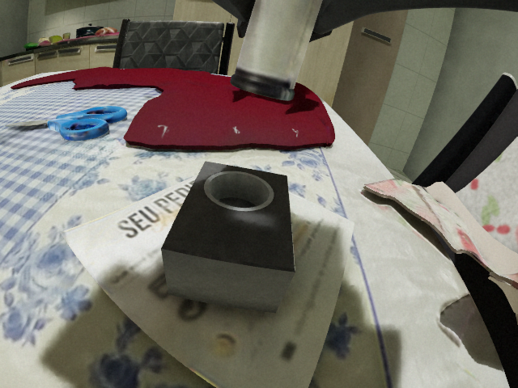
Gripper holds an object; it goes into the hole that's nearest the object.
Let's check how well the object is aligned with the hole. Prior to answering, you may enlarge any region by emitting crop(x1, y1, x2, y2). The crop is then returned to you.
crop(100, 0, 380, 280)
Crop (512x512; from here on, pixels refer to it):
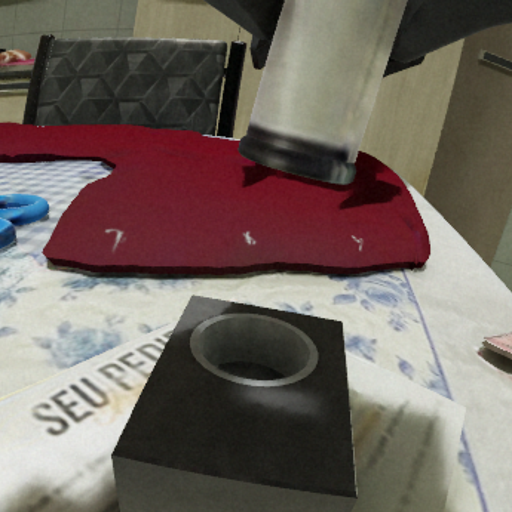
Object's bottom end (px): [295, 166]
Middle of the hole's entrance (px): [254, 345]
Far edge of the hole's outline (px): [259, 318]
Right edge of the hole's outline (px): [310, 354]
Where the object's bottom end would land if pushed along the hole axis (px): [264, 333]
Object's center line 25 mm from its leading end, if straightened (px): [322, 28]

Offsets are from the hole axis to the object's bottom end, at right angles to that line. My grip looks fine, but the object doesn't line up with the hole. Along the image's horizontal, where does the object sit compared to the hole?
To the right of it.

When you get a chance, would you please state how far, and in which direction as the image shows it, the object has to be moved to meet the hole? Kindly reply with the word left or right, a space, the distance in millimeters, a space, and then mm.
left 1.6 mm

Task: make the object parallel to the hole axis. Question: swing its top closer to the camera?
Yes

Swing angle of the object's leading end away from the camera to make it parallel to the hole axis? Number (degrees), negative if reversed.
3

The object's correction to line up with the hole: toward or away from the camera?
Toward

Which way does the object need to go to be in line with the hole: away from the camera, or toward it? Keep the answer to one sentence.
It needs to go toward the camera.

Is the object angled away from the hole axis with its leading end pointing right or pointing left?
Left

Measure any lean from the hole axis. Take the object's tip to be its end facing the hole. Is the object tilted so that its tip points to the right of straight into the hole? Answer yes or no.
no
